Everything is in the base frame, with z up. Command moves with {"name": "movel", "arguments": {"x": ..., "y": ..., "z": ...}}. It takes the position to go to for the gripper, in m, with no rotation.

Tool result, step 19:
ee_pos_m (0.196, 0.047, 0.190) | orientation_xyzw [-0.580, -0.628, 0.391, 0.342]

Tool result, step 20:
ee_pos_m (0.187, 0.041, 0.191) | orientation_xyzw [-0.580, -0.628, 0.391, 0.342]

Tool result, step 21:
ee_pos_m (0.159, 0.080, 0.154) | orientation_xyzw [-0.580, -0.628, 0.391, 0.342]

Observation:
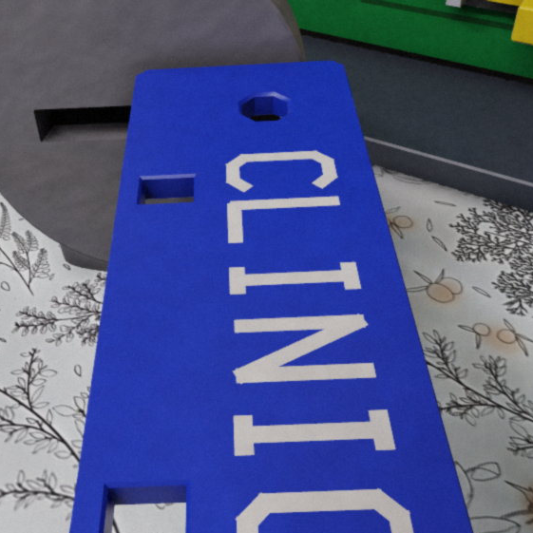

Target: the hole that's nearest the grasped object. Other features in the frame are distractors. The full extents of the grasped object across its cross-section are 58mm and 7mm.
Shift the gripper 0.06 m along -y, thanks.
{"name": "movel", "arguments": {"x": 0.159, "y": 0.020, "z": 0.154}}
